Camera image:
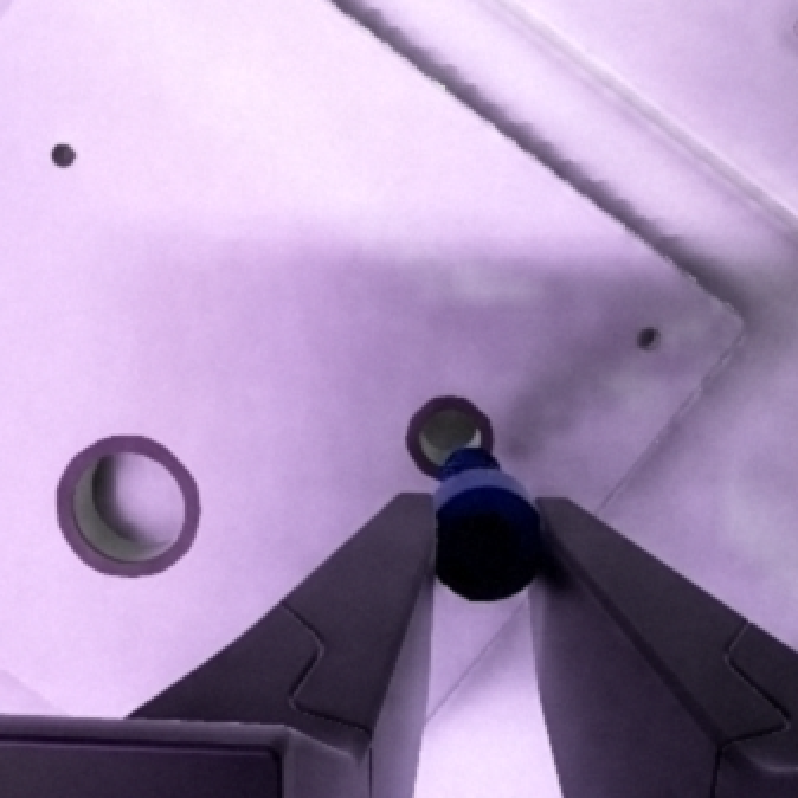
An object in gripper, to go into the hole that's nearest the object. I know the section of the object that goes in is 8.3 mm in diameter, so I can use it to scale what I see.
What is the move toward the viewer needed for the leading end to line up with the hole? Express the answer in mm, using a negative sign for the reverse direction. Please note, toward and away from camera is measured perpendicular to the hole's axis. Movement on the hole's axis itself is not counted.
3

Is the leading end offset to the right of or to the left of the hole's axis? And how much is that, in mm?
Right, 2 mm

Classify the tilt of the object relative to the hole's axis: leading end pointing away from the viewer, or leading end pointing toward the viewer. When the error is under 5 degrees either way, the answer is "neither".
neither
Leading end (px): (470,475)
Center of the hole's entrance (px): (450,439)
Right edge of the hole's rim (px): (480,437)
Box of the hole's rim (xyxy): [419, 410, 480, 469]
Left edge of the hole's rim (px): (419,442)
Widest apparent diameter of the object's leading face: 61 px
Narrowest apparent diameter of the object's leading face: 59 px
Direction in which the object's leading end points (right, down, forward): [0.01, -0.10, 1.00]
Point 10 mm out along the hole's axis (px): (450,458)
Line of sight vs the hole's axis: 15 degrees

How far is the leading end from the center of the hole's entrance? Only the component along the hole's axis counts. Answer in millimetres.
Unclear from nearly end-on: roughly 2 to 17 mm. A side view would settle it.
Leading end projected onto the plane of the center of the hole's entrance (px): (468,459)
